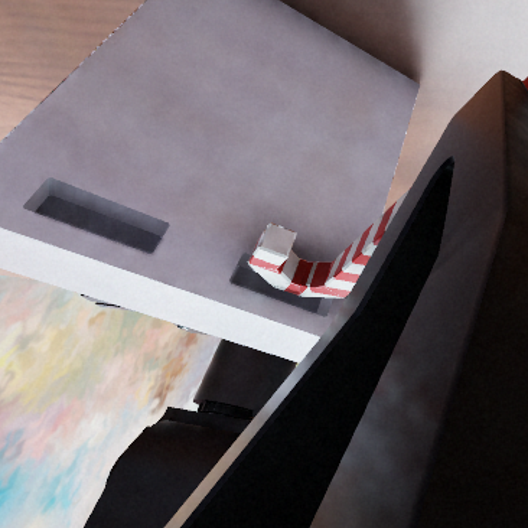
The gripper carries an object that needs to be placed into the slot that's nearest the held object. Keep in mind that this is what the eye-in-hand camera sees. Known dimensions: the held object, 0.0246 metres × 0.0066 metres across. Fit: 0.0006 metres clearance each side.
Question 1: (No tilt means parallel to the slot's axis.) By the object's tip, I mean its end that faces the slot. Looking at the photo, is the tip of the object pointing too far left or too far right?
It's pointing too far right.
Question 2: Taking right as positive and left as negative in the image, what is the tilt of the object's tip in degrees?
3°
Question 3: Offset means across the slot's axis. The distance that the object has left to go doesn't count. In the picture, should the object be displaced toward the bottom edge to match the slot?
Yes
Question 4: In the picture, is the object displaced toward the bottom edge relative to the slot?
No
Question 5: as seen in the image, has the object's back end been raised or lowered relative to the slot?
it's been raised.
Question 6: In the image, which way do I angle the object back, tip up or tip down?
Tip up
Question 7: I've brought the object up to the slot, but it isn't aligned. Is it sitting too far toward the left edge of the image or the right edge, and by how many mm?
The right edge, 1 mm
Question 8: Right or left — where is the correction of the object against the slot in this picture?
Left
